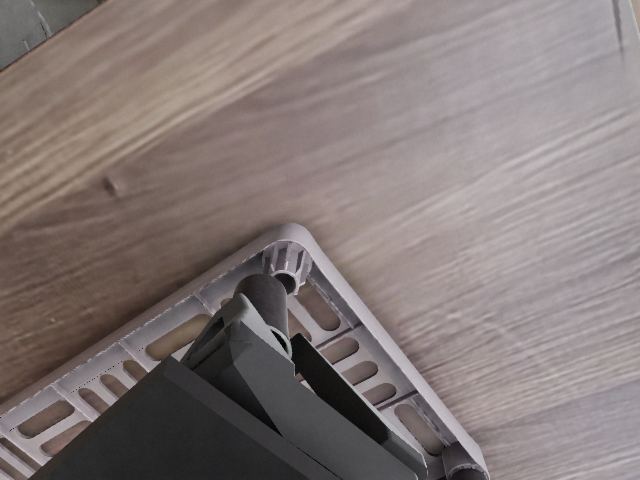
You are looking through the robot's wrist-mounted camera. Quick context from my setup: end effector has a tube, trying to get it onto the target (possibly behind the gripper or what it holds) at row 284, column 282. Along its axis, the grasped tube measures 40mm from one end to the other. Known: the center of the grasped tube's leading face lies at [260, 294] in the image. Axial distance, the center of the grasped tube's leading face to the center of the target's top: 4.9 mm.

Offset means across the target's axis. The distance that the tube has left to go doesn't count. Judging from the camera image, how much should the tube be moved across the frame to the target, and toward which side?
8 mm toward the right
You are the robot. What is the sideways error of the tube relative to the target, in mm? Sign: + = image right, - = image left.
-8 mm
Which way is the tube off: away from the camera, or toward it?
away
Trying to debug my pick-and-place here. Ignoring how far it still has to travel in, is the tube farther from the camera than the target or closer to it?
Farther
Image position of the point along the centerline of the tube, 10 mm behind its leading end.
[259, 307]
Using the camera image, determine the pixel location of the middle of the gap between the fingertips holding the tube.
[260, 325]
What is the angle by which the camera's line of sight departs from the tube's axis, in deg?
33.1 degrees
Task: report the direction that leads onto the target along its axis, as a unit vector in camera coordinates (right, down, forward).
[0.05, -0.45, 0.89]
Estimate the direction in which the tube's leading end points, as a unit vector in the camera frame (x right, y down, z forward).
[-0.04, -0.46, 0.89]
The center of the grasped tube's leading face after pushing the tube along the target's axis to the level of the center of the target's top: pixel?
[262, 288]
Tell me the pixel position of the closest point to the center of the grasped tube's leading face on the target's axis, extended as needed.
[281, 290]
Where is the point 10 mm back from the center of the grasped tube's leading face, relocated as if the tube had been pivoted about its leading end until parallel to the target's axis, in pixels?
[257, 307]
